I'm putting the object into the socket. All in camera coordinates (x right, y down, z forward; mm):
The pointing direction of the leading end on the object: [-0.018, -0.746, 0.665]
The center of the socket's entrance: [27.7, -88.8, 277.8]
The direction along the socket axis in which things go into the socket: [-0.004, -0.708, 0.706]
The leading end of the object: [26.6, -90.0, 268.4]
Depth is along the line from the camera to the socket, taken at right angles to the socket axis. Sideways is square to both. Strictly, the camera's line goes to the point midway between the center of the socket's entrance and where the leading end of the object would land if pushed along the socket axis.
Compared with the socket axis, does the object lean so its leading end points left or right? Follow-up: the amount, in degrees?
0°

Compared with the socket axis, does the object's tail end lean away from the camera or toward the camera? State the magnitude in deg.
Away, 3°

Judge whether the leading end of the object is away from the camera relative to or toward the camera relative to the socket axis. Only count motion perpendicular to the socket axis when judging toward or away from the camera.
Toward
